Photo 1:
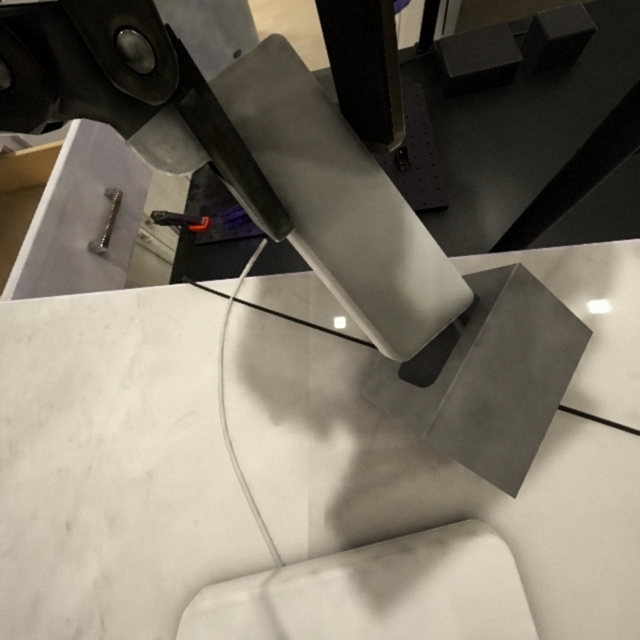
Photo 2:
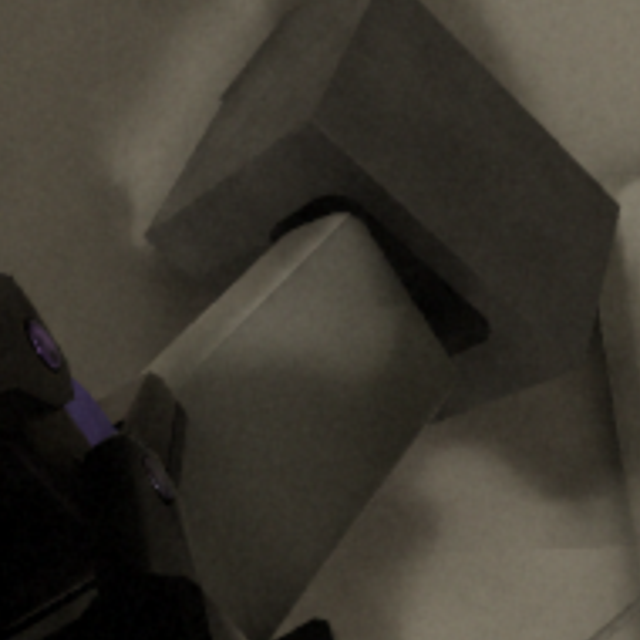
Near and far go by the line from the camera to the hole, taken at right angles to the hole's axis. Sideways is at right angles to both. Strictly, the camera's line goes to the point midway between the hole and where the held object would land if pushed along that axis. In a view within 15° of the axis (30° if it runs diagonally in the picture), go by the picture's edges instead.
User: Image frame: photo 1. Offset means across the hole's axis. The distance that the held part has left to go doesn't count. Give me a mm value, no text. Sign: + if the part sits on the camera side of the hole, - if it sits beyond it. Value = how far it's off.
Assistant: 2
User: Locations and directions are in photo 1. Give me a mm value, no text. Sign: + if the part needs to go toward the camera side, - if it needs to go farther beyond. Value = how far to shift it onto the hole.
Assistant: -2
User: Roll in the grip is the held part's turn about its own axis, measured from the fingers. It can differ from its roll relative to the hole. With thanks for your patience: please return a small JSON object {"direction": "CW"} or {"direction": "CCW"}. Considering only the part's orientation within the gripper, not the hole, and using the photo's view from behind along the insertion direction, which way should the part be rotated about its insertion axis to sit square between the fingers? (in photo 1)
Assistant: {"direction": "CW"}
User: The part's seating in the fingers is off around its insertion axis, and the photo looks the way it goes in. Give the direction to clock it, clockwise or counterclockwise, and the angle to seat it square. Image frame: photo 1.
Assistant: clockwise, 2°
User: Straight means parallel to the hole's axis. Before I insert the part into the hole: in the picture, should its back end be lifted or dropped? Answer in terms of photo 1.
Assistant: Dropped
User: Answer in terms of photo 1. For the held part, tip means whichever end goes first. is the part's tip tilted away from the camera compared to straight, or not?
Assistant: no
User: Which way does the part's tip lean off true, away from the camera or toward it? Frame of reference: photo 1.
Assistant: Toward
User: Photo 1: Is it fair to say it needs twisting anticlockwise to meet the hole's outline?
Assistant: Yes
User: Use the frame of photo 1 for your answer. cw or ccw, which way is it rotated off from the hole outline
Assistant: cw
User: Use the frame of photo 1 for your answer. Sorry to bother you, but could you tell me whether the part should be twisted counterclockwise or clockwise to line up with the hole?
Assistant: Counterclockwise
